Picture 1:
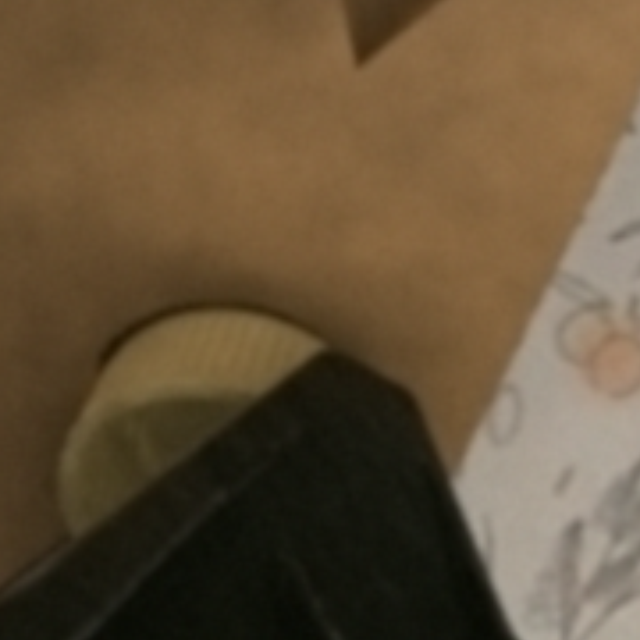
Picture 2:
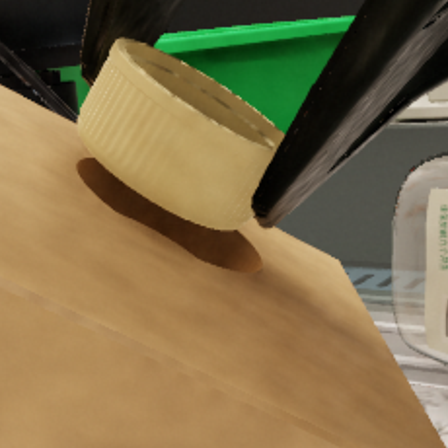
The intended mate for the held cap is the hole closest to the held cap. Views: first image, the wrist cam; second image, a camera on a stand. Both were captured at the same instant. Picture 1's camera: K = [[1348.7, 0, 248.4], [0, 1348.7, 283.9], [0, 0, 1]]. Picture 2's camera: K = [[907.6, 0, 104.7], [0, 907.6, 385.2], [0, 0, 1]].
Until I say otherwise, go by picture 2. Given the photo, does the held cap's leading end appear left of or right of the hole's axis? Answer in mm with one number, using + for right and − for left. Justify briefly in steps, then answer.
Leading end at [159, 176], hole at [171, 212]
Gap along the axis ≈ 4.0 mm
Pushed straight in, it lands at [146, 199]
Its miss has a component of 27.7 px left
Scale that way ≈ 6.6 px/mm
Offset = 27.7 / 6.6 = 4.2 mm
Answer: -4.2
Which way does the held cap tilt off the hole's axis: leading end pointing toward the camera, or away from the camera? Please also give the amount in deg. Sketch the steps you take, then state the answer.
Leading end at [159, 176]
10 mm back along its center line: [195, 117]
If it were straight, that would be at [192, 115]
The difference has a component of 0.4 px toward the camera
At about 1.08 px/mm, that's 0.4 / 1.08 = 0.4 mm
Its back end leans asin(0.4 / 10) = 2° that way, so its leading end points away from the camera
Answer: away, 2 degrees
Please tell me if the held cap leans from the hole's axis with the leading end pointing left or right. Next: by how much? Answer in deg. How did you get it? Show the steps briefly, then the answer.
Leading end at [159, 176]
10 mm back along its center line: [195, 117]
If it were straight, that would be at [192, 115]
The difference has a component of 3.4 px right
At about 6.93 px/mm, that's 3.4 / 6.93 = 0.5 mm
Its back end leans asin(0.5 / 10) = 3° that way, so its leading end points left
Answer: left, 3 degrees
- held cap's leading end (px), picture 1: [240, 423]
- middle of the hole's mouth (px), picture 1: [228, 428]
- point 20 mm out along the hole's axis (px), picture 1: [198, 557]
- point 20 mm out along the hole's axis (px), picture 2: [239, 91]
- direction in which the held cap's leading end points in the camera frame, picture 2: [-0.49, 0.74, 0.46]
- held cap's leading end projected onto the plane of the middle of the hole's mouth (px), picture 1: [245, 400]
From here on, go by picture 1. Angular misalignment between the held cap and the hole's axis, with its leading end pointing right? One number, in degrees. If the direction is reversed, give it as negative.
3
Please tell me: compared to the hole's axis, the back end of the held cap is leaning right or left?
left
